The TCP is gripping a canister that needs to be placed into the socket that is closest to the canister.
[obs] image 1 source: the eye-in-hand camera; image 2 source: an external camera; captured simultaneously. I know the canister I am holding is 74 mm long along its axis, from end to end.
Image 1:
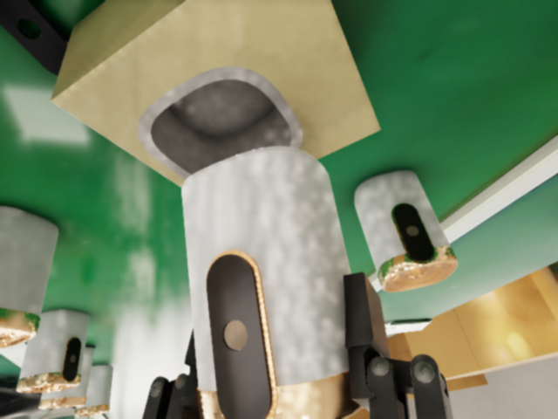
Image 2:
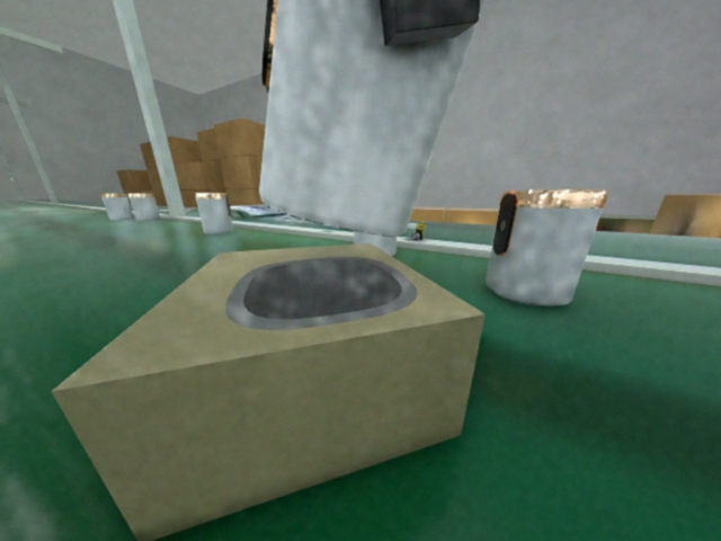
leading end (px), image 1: [257, 180]
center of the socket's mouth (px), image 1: [224, 139]
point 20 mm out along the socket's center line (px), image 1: [228, 178]
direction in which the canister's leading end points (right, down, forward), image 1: [-0.16, -0.94, 0.29]
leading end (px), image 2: [332, 213]
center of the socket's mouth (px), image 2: [324, 280]
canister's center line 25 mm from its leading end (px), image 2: [349, 137]
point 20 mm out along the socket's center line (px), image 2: [320, 222]
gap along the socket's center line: 22.1 mm
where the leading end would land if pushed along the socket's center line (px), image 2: [335, 270]
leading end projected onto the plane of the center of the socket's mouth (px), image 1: [251, 137]
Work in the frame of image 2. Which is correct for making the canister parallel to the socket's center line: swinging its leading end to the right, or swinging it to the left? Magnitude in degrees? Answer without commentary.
15° right
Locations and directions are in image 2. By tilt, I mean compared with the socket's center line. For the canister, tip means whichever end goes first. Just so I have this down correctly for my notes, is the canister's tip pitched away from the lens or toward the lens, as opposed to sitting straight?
Away
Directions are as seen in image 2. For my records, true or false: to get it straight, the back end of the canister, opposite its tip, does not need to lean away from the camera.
False
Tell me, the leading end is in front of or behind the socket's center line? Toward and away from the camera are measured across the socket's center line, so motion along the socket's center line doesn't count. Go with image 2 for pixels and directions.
behind
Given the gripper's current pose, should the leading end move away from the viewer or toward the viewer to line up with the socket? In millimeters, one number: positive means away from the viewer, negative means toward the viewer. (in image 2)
-9.7
